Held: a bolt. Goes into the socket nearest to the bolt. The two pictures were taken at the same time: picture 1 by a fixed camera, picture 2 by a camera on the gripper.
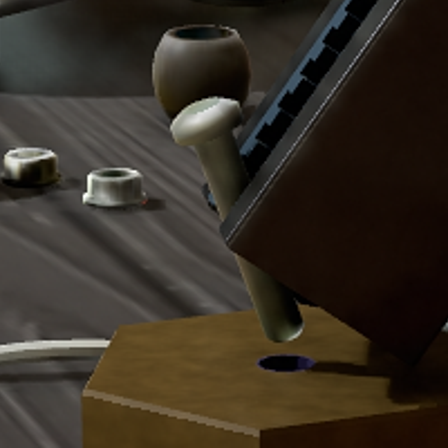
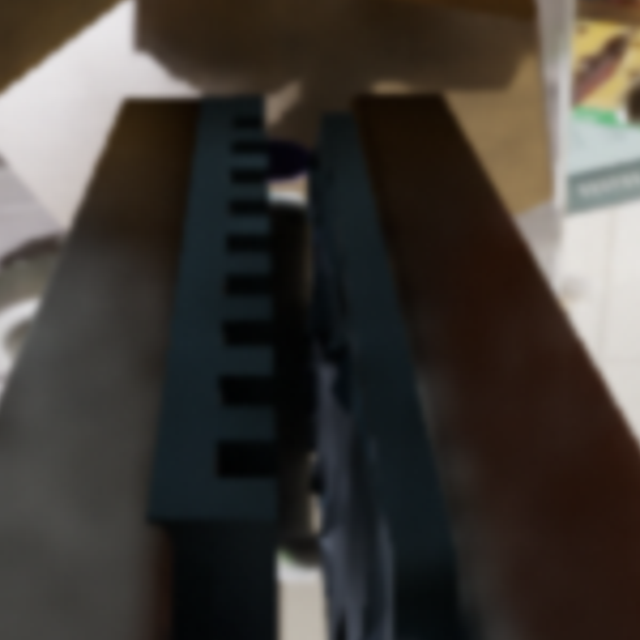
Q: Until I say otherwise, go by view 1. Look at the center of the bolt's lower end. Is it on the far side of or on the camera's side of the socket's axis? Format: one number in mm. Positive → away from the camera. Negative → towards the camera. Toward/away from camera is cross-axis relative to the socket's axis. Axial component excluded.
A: 0
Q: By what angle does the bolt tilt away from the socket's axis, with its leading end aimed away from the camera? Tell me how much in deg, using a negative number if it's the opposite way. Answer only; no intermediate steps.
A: 3.3
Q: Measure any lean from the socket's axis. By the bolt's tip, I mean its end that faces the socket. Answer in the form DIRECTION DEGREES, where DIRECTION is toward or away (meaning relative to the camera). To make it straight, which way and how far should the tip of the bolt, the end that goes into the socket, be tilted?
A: toward 3.3
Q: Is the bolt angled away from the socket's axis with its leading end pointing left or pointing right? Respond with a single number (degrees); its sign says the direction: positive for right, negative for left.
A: 19.3
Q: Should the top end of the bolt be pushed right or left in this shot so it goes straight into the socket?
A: Right.
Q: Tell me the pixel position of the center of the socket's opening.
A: (285, 363)
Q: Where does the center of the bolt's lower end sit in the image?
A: (287, 336)
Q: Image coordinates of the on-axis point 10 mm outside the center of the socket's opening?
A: (285, 269)
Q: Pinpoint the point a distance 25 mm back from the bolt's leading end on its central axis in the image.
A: (204, 115)
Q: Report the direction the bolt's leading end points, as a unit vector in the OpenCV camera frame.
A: [0.35, 0.91, 0.21]
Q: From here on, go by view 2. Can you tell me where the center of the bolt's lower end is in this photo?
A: (280, 196)
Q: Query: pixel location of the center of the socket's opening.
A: (274, 161)
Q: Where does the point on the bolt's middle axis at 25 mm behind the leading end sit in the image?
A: (284, 558)
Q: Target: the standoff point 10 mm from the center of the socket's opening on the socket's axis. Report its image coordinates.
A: (275, 284)
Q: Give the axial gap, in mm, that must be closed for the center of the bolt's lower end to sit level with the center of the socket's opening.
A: 3 mm
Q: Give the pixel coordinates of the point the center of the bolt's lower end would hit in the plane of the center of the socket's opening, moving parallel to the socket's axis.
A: (280, 160)
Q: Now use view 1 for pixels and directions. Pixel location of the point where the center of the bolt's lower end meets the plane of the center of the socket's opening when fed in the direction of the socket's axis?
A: (287, 364)
